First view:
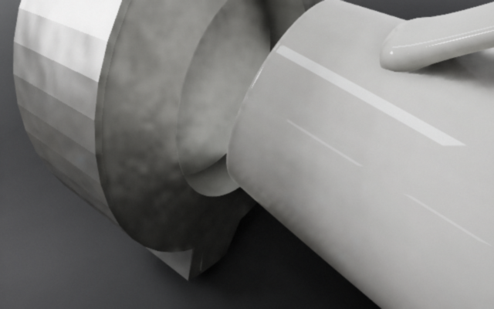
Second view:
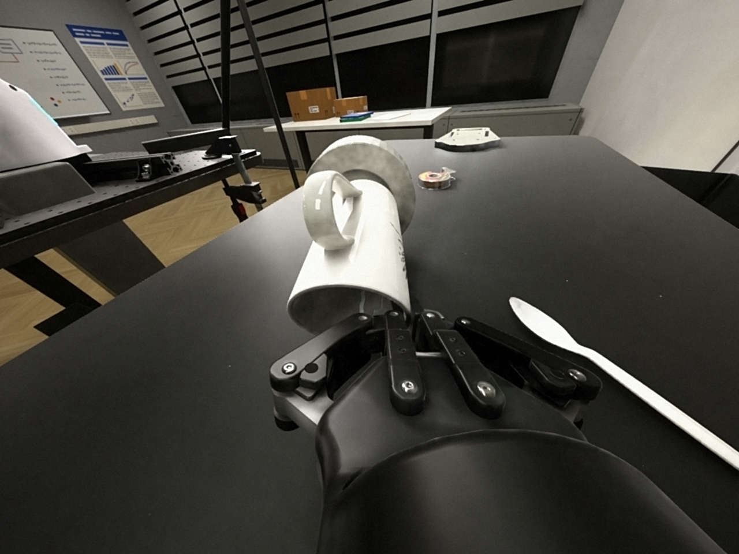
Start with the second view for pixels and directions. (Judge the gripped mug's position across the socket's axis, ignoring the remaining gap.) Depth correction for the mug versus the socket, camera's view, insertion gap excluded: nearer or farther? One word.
farther

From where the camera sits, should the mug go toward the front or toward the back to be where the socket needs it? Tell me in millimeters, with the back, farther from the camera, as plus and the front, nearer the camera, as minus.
+2 mm

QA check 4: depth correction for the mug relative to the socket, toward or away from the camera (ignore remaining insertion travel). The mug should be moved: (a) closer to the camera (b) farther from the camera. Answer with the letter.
b

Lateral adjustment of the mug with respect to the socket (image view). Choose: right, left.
Left

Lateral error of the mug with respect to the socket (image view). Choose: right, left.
Right

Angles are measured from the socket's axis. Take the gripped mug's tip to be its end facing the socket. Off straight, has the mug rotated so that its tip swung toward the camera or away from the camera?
Toward the camera
